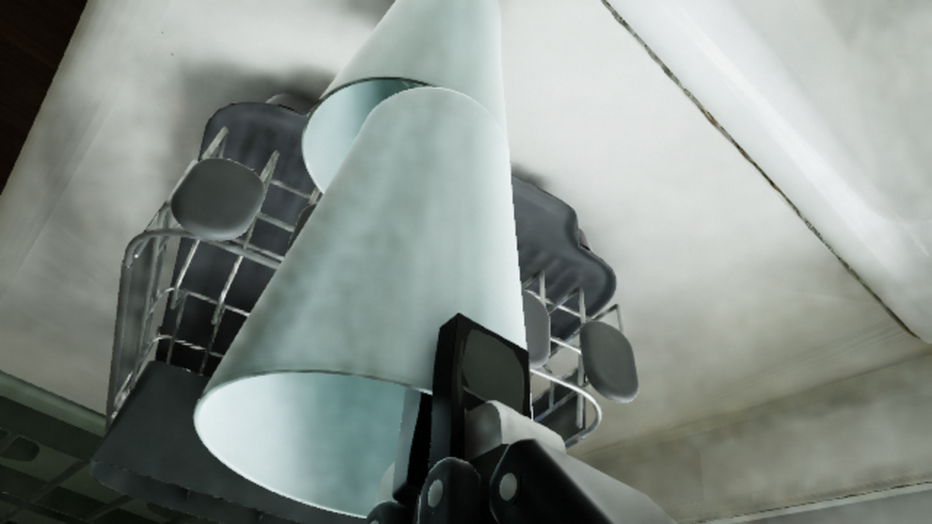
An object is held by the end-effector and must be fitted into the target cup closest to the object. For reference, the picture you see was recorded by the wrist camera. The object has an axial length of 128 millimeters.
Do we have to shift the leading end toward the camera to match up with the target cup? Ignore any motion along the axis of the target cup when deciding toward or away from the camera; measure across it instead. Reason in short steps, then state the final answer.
Leading end at (436, 146), target cup at (405, 167)
Gap along the axis ≈ 9.7 mm
Pushed straight in, it lands at (440, 131)
Its miss has a component of 45.2 px toward the camera
Scale that way ≈ 1.87 px/mm
Offset = 45.2 / 1.87 = 24.2 mm
Answer: No

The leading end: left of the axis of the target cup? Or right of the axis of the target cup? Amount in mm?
Right, 9.8 mm

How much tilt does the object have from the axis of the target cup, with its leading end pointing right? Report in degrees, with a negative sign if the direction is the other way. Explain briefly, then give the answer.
Leading end at (436, 146)
50 mm back along its center line: (413, 241)
If it were straight, that would be at (410, 240)
The difference has a component of 3.1 px right
At about 2.98 px/mm, that's 3.1 / 2.98 = 1.0 mm
Its rear end leans asin(1.0 / 50) = 1° that way, so its leading end points left
Answer: -1

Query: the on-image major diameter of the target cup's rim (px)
204 px

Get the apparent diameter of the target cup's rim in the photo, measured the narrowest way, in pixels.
150 px

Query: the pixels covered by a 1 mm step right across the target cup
2.4

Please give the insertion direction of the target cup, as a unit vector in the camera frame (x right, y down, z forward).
[0.14, -0.75, 0.65]

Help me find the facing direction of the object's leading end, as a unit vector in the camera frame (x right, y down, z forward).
[0.12, -0.75, 0.65]

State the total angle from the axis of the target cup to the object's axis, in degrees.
1°
